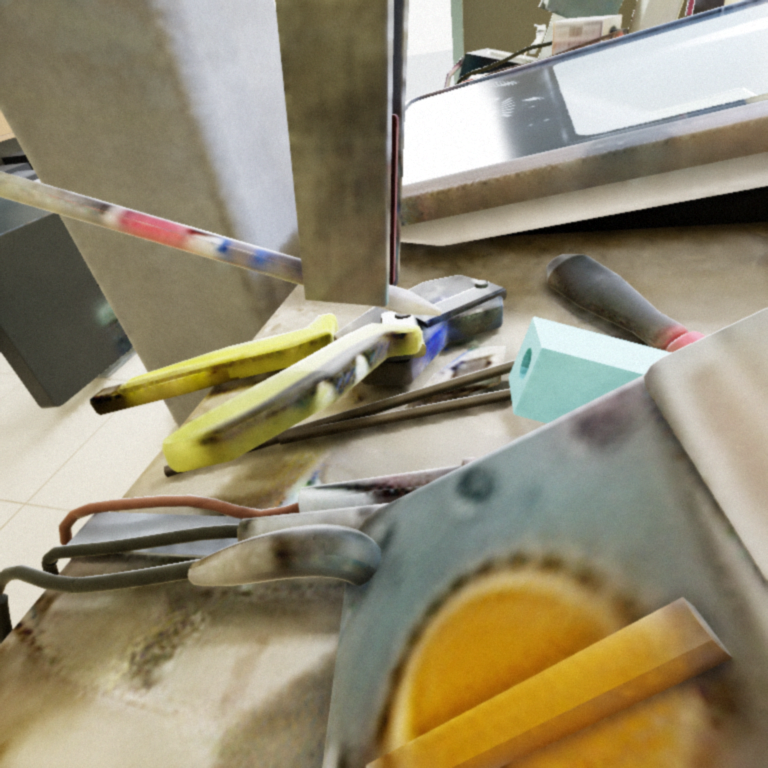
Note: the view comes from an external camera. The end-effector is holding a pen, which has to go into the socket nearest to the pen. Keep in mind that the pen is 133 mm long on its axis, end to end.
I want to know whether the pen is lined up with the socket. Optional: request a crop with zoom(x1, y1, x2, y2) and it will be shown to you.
zoom(380, 230, 580, 430)
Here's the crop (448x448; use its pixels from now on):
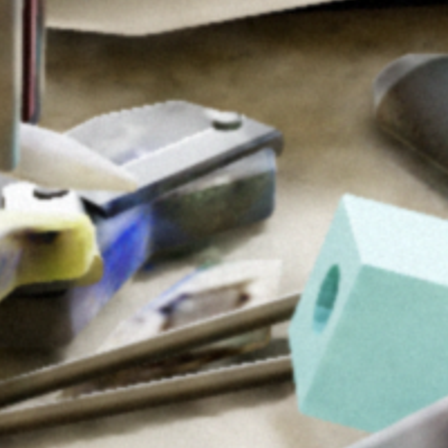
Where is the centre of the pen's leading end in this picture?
(137, 185)
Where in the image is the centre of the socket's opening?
(325, 299)
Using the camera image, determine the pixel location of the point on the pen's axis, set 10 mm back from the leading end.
(61, 163)
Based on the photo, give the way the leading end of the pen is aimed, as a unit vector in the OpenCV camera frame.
[0.96, 0.28, -0.02]
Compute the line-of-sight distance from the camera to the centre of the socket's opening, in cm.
14.3 cm
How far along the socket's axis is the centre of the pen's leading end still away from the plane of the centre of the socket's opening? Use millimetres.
27 mm
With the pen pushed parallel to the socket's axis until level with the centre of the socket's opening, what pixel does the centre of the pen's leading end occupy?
(345, 240)
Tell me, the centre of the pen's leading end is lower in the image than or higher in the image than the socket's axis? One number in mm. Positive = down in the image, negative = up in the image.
-8
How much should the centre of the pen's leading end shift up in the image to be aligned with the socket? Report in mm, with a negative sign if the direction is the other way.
-8
